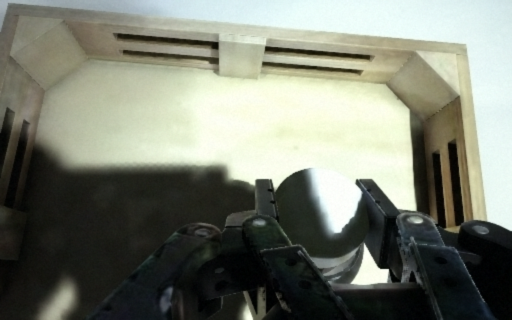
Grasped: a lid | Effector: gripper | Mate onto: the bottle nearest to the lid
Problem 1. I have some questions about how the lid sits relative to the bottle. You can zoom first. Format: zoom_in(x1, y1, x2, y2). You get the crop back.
zoom_in(210, 120, 410, 320)
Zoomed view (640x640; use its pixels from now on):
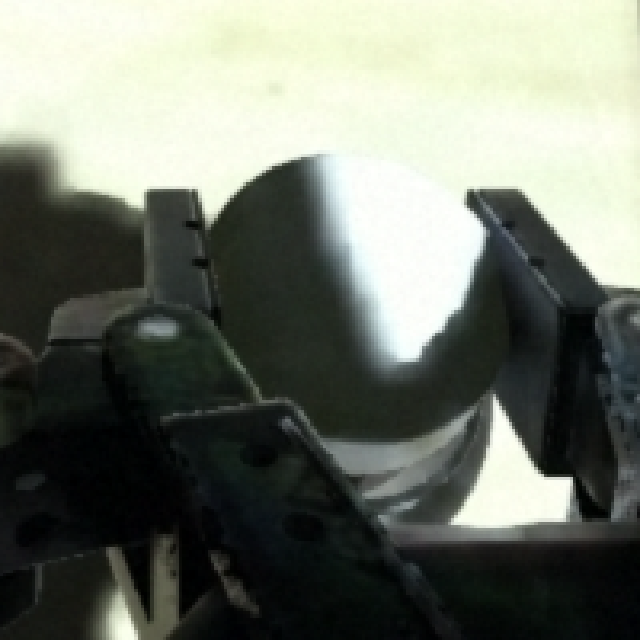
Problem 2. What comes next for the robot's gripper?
Tilt the lid's tail end 3 degrees right and 15 degrees down in the image, pivoting on its leading end. Move the lid 4.7 mm right and 6.8 mm down in the image. Then guide it straight on.
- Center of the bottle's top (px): (362,379)
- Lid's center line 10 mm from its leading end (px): (353,292)
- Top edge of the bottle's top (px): (356,253)
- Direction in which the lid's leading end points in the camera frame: [-0.02, 0.52, 0.86]
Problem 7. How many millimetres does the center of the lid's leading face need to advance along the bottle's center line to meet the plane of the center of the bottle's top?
Hard to tell from nearly end-on: probably 0 to 18 mm. A side view would settle it.
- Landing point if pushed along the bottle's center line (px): (326,330)
